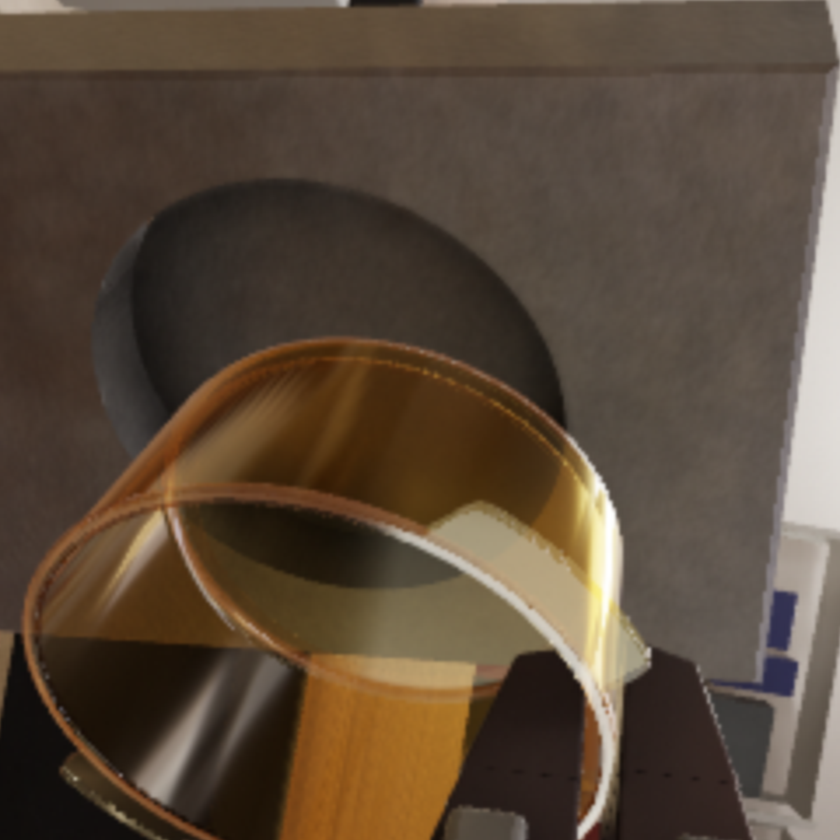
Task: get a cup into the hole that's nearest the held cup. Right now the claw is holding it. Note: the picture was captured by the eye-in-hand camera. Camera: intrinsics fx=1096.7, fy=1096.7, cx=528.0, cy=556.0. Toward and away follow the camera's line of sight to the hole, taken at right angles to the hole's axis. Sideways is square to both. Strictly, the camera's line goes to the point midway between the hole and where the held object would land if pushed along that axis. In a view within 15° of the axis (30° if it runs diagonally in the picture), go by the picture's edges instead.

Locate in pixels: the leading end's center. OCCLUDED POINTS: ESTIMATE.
[391, 539]
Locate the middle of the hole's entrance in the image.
[327, 413]
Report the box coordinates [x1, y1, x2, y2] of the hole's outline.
[92, 178, 565, 589]
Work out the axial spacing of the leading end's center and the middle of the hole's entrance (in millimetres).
24
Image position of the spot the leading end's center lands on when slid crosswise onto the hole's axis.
[287, 493]
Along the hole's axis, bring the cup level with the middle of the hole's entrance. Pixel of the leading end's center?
[421, 456]
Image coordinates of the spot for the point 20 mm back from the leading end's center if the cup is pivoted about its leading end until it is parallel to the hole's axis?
[360, 622]
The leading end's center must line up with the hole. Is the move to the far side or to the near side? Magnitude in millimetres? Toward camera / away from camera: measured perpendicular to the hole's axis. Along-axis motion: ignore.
0 mm
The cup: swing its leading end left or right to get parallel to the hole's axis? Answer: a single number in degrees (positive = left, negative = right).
1
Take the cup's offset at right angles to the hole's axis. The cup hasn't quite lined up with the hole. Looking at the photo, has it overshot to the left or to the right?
It has overshot to the right.
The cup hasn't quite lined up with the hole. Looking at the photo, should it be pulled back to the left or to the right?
It should be pulled back to the left.
